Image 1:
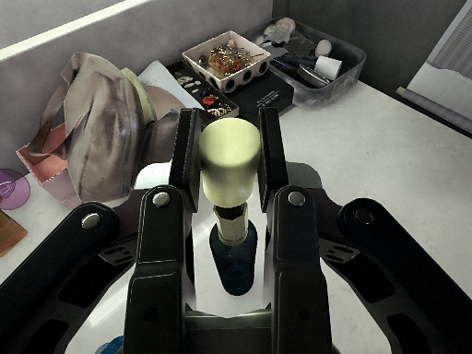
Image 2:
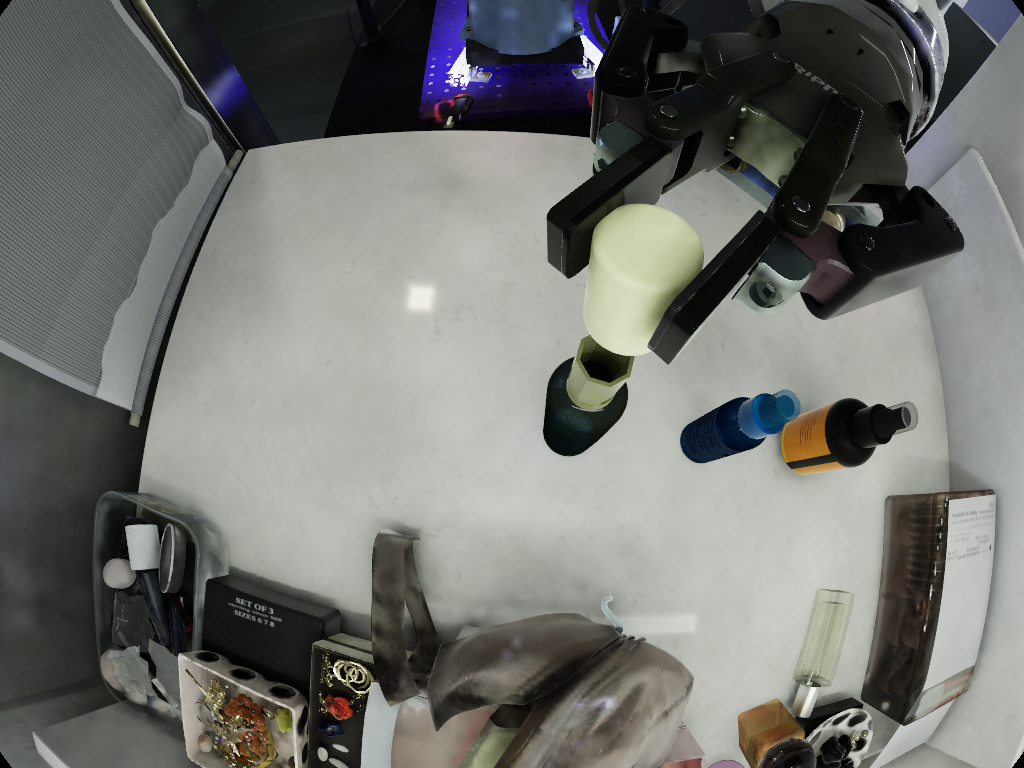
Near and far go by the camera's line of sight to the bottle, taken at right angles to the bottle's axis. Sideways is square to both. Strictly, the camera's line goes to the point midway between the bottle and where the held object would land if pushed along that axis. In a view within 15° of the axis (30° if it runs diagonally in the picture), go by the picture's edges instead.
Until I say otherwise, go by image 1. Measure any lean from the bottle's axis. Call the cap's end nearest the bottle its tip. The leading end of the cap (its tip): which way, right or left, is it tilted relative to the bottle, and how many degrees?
Left, 4°
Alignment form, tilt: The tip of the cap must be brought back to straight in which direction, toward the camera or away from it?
The tip must be brought back 2° toward the camera.
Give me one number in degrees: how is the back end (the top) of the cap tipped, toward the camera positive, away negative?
+2°
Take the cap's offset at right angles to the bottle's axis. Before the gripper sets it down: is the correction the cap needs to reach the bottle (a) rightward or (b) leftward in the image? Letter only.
b
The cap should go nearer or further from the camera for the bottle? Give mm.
Further, 3 mm.
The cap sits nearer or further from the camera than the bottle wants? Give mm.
Nearer, 3 mm.
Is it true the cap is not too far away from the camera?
Yes
